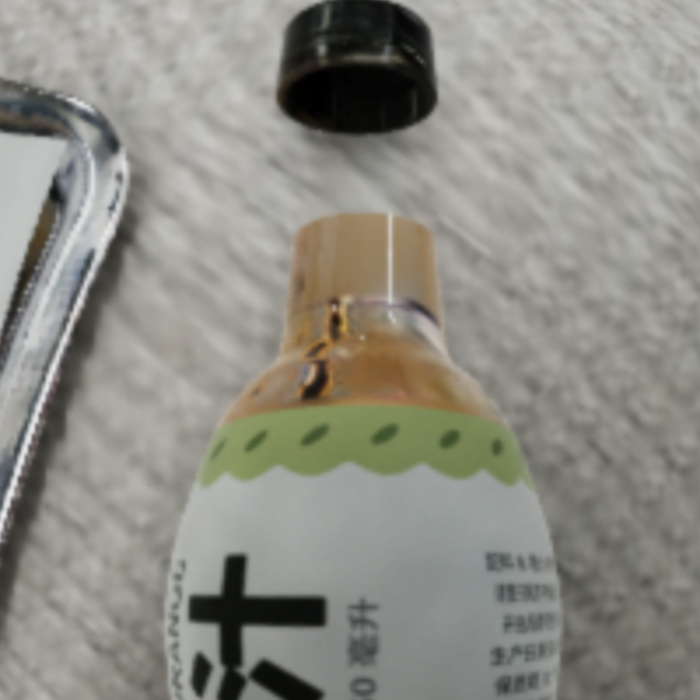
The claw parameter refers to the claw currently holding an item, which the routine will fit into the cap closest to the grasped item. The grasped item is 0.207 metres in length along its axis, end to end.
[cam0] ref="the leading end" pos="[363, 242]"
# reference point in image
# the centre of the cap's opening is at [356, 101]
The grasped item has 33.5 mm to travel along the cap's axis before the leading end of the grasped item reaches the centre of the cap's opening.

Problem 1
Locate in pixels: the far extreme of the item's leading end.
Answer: [363, 268]
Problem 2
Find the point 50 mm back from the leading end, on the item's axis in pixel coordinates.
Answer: [364, 502]
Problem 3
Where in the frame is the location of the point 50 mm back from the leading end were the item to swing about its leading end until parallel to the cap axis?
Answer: [360, 503]
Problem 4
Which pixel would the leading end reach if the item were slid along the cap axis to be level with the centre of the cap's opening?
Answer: [365, 96]
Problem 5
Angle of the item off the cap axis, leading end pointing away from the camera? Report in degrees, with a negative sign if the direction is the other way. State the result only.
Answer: 4
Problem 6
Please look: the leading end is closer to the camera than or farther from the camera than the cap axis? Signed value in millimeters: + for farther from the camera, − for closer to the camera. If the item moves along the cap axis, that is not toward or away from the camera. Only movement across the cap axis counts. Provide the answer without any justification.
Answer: -2.1
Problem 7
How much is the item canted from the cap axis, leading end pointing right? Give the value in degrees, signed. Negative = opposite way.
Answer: -1
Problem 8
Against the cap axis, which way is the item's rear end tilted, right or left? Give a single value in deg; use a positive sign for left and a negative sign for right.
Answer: -1
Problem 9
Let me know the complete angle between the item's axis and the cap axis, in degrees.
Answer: 4°
